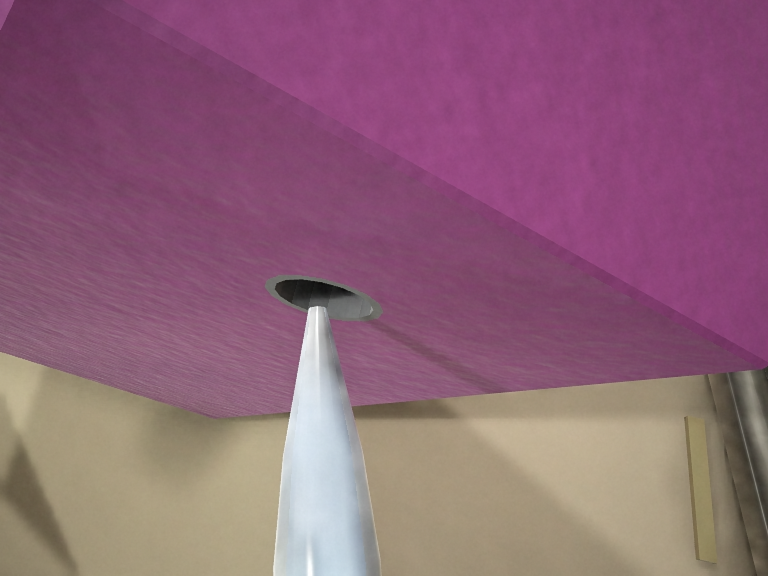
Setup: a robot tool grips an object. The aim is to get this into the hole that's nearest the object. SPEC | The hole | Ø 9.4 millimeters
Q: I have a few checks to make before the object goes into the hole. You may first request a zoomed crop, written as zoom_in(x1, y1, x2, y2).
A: zoom_in(120, 146, 550, 576)
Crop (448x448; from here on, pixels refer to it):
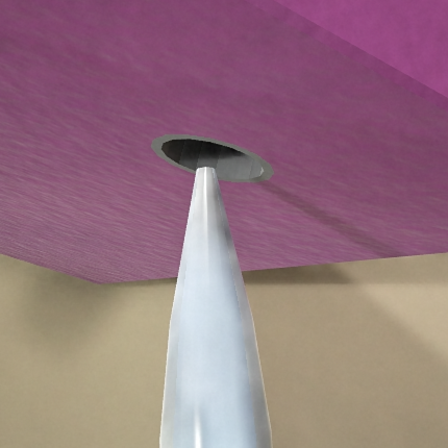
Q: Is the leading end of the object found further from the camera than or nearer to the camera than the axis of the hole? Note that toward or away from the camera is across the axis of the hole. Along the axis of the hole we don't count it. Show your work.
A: Leading end at [205, 169], hole at [212, 159]
Gap along the axis ≈ 1.7 mm
Pushed straight in, it lands at [210, 151]
Its miss has a component of 7.3 px nearer to the camera
Scale that way ≈ 3.5 px/mm
Offset = 7.3 / 3.5 = 2.1 mm
Final answer: nearer
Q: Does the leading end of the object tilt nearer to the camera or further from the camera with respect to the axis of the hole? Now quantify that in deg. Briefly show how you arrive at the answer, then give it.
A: If it were straight, the object would be seen about 73° from end-on
It's seen about 74° from end-on
Its rear end leans 74 - 73 = 1° further from the camera, so its leading end points nearer to the camera
Final answer: 1° nearer
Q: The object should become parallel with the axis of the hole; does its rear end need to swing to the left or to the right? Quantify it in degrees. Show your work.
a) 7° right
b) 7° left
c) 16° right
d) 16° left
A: Leading end at [205, 169]
10 mm back along its center line: [210, 284]
If it were straight, that would be at [177, 281]
The difference has a component of 32.6 px to the right
At about 11.99 px/mm, that's 32.6 / 11.99 = 2.7 mm
Its rear end leans asin(2.7 / 10) = 16° that way, so its leading end points to the left
Final answer: d
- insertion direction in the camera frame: [0.21, -0.92, 0.34]
